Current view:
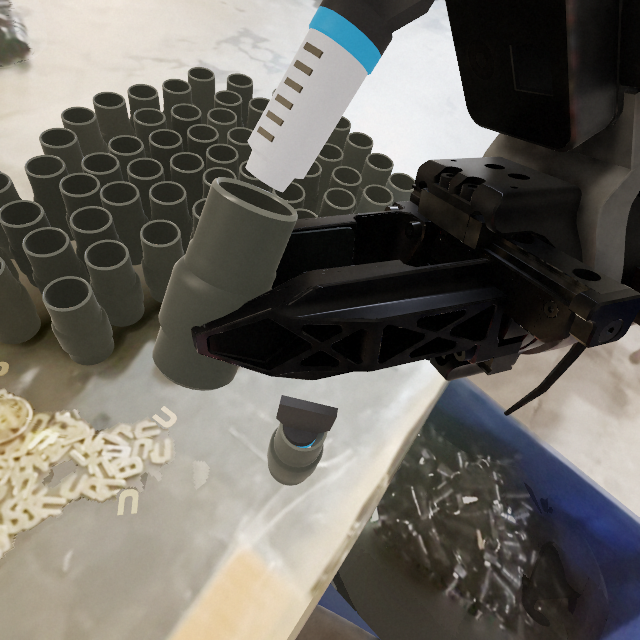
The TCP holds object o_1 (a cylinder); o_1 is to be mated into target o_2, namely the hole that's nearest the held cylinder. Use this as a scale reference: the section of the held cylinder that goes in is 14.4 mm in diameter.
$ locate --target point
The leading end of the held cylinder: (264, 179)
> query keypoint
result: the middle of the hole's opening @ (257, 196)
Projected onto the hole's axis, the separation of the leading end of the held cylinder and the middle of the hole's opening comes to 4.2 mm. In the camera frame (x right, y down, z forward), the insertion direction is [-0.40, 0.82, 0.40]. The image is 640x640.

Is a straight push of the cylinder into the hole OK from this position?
Not yet. Swing the cylinder's tail end 9.9° to the left and 2.3° toward the viewer, pivoting on its leading end. Then guide it straight in.
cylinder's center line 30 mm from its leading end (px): (338, 52)
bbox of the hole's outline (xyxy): [218, 178, 294, 214]
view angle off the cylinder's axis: 82.6°
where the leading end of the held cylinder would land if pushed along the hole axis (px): (258, 197)
